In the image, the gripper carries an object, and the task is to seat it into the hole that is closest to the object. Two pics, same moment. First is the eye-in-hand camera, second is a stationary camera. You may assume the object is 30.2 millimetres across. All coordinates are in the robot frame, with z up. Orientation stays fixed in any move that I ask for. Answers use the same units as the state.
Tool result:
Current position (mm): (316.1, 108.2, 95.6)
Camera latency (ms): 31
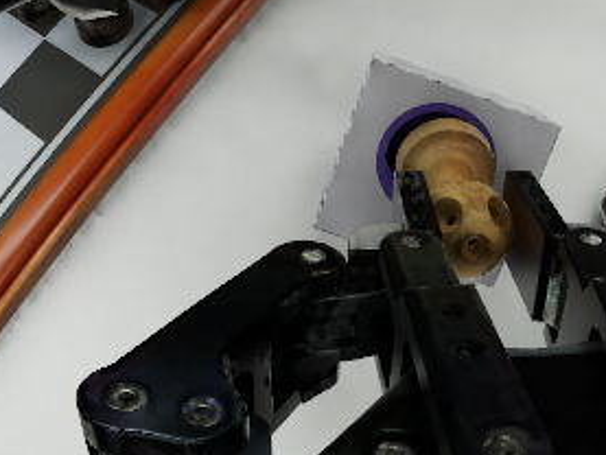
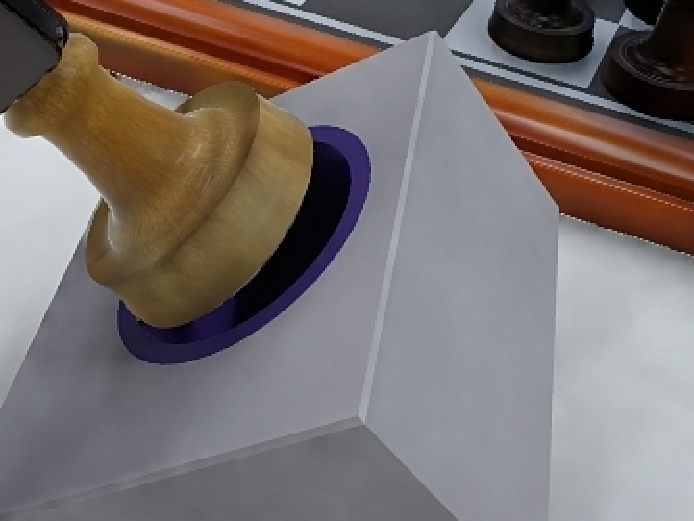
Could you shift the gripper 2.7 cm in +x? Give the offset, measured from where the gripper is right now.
(27.0, 0.0, 0.0)
